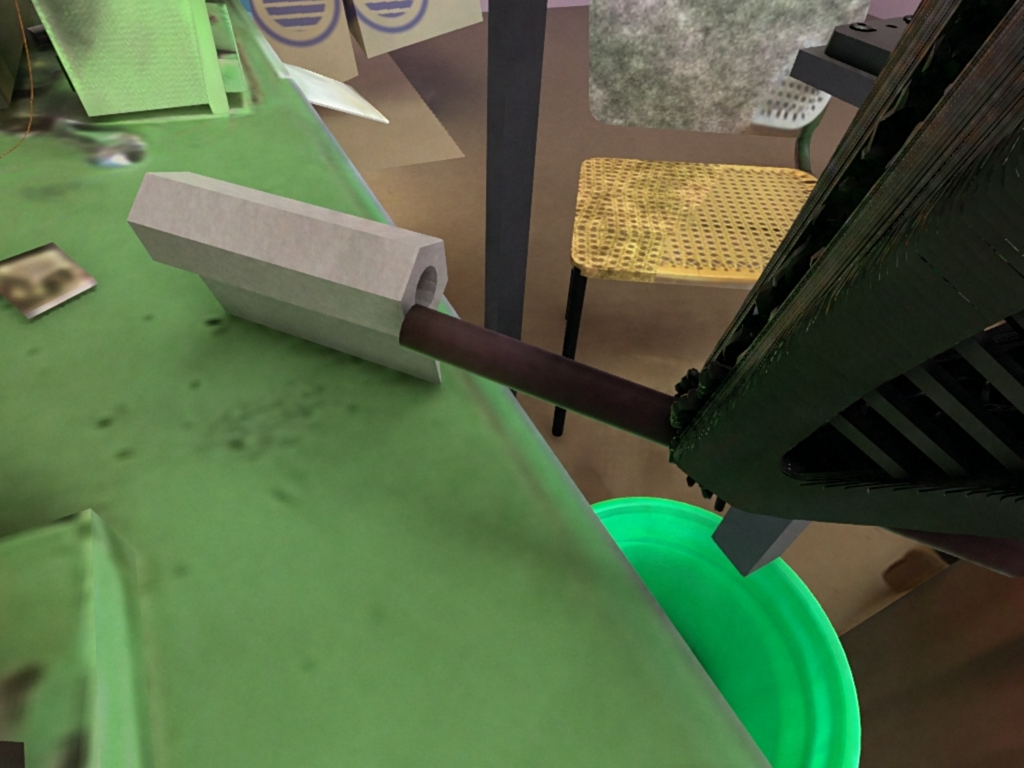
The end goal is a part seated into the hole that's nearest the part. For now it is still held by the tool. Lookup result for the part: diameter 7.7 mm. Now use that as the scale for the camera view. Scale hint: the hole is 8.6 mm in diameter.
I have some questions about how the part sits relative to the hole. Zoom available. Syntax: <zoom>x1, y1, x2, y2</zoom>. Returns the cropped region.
<zoom>250, 130, 560, 440</zoom>
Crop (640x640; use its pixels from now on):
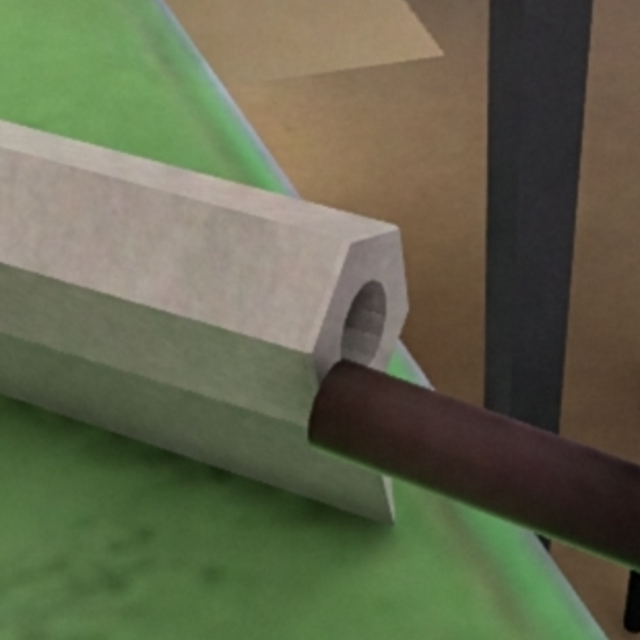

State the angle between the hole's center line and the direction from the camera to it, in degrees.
67.1 degrees

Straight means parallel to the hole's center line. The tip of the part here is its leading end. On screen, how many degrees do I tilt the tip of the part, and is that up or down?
3.3°, down

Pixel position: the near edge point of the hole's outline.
(344,321)

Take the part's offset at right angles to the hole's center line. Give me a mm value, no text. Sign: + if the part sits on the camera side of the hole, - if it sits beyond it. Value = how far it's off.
6.9

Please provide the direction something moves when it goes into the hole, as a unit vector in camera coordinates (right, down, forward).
[-0.93, -0.29, 0.21]

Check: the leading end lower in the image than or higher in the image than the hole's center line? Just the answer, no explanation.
lower

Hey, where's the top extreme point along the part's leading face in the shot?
(346,357)

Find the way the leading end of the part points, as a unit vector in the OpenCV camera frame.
[-0.93, -0.35, 0.15]

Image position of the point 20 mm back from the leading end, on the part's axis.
(566,491)

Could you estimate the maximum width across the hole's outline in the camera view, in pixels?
101 px

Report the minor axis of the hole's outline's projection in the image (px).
40 px

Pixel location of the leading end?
(330,403)

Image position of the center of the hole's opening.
(364,329)

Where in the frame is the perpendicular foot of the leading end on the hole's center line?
(384,335)

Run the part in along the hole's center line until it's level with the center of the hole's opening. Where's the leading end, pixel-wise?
(309,397)

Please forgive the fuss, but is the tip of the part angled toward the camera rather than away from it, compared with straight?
Yes
